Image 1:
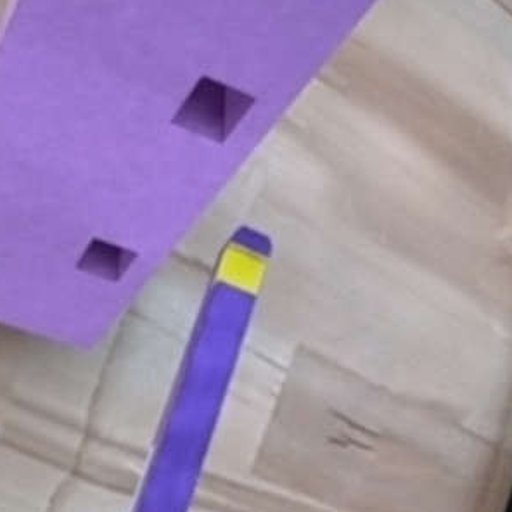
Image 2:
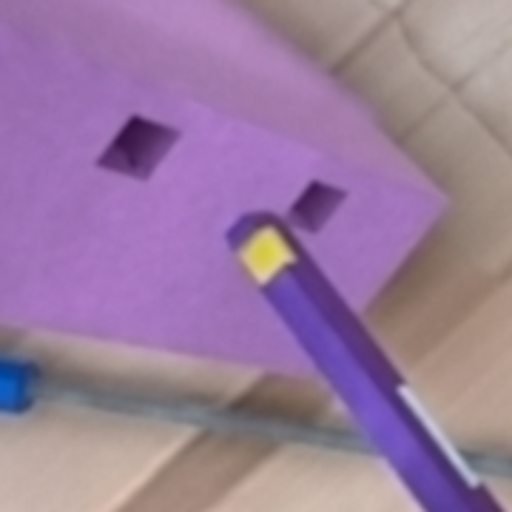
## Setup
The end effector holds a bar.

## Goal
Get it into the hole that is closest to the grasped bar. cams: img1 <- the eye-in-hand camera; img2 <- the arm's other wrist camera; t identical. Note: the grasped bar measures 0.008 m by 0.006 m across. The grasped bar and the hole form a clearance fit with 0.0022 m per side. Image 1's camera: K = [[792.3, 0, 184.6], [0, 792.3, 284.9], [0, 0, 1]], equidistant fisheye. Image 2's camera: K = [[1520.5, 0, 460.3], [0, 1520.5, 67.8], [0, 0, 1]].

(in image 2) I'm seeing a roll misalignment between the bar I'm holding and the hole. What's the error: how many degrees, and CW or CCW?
9° CCW
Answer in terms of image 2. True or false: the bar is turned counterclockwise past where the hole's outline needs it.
True
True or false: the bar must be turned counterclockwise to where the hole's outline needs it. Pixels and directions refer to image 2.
False
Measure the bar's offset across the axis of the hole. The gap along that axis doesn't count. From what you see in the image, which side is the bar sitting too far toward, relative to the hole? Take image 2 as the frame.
The right
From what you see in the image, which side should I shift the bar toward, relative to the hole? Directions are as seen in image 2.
The left
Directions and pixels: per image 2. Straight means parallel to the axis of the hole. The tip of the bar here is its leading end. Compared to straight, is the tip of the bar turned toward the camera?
Yes
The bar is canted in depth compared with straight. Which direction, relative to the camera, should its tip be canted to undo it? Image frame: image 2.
Away from the camera
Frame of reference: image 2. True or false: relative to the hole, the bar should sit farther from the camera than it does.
True
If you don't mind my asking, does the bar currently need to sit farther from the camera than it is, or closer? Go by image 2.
farther
